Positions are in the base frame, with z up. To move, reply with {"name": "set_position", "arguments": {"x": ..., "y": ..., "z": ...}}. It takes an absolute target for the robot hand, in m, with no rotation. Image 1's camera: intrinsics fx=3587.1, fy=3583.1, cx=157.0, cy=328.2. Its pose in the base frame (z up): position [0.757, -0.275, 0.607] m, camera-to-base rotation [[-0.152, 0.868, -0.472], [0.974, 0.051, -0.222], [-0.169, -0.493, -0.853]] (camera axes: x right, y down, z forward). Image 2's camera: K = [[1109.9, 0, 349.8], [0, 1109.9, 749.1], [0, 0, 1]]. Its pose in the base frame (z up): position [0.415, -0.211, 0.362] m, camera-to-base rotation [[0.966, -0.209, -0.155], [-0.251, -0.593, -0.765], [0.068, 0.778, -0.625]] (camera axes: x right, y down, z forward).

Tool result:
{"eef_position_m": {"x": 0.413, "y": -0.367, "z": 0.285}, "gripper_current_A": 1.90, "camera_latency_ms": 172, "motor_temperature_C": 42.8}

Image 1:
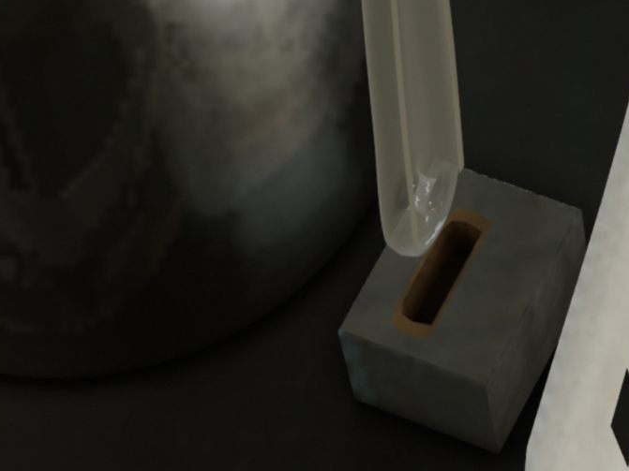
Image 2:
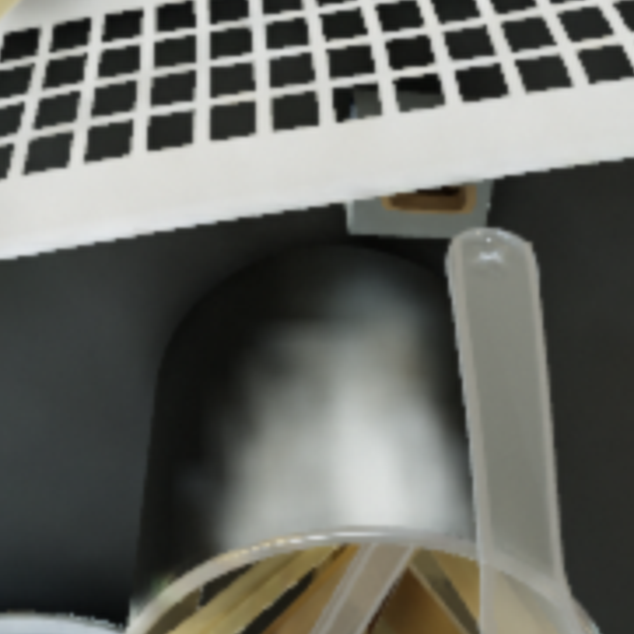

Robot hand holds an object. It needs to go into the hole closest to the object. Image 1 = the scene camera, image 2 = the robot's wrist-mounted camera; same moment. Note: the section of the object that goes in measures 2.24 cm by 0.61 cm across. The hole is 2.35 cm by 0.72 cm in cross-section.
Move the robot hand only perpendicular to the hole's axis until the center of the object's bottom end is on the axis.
{"name": "set_position", "arguments": {"x": 0.400, "y": -0.370, "z": 0.285}}
